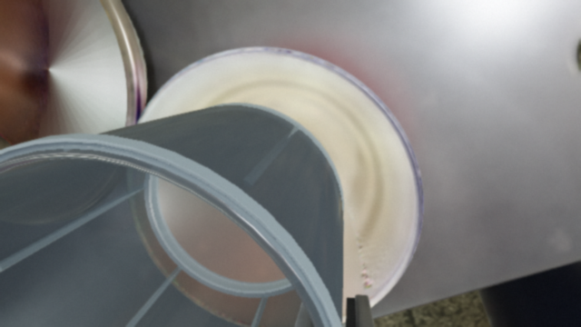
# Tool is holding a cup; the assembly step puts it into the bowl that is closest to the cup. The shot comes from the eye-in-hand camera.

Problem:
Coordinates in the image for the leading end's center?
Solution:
(244, 201)
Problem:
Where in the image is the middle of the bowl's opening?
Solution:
(264, 205)
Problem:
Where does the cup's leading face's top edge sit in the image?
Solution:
(241, 102)
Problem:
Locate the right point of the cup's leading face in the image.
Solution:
(344, 209)
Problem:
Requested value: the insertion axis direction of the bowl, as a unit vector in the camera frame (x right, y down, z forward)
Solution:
[0.20, -0.30, 0.93]
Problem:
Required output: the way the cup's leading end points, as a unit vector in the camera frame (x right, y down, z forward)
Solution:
[0.20, -0.29, 0.94]
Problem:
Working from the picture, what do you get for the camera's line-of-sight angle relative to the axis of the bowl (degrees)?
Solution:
28 degrees
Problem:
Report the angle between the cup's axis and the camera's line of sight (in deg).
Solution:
28 degrees
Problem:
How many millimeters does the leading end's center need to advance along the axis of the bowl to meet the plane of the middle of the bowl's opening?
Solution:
9.1 mm
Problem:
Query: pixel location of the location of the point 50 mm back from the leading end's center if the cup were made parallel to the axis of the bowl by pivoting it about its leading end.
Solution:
(216, 237)
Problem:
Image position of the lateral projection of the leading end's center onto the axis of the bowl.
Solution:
(260, 211)
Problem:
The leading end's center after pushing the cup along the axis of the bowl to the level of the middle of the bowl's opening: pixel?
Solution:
(248, 196)
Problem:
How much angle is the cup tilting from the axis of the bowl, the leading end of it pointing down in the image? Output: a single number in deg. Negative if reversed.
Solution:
0
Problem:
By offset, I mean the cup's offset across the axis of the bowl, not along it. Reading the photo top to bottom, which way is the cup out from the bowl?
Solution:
Toward the top
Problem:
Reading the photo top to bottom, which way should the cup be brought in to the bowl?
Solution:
Toward the bottom
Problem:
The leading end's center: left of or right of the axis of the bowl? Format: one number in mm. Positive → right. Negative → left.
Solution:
-10.6
